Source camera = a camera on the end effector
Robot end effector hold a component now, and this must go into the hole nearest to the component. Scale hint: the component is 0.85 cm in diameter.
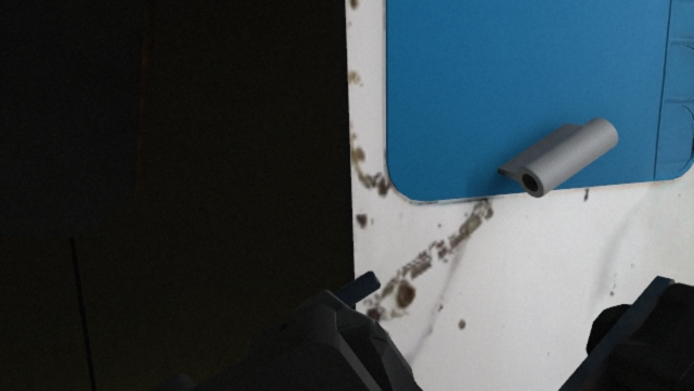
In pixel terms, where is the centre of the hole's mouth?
(529, 182)
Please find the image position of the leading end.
(376, 277)
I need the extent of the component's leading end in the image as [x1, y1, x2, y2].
[371, 269, 382, 286]
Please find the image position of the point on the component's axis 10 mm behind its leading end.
(356, 290)
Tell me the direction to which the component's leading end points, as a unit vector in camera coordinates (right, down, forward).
[0.84, -0.54, -0.01]
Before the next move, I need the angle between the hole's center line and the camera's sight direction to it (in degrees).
60°
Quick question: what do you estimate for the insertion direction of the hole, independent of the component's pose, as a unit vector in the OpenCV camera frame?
[0.83, -0.52, 0.20]
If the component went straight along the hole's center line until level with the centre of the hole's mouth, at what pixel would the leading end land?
(531, 173)
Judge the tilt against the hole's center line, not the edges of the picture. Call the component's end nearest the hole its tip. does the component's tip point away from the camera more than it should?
no
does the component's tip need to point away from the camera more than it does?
yes
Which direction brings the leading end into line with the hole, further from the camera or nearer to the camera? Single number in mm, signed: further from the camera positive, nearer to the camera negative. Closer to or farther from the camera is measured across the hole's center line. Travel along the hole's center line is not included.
6.0
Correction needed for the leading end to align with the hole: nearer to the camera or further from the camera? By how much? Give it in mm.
Further, 6.0 mm
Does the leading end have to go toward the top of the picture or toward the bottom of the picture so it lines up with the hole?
Down
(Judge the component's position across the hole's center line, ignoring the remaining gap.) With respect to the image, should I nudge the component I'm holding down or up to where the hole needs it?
down
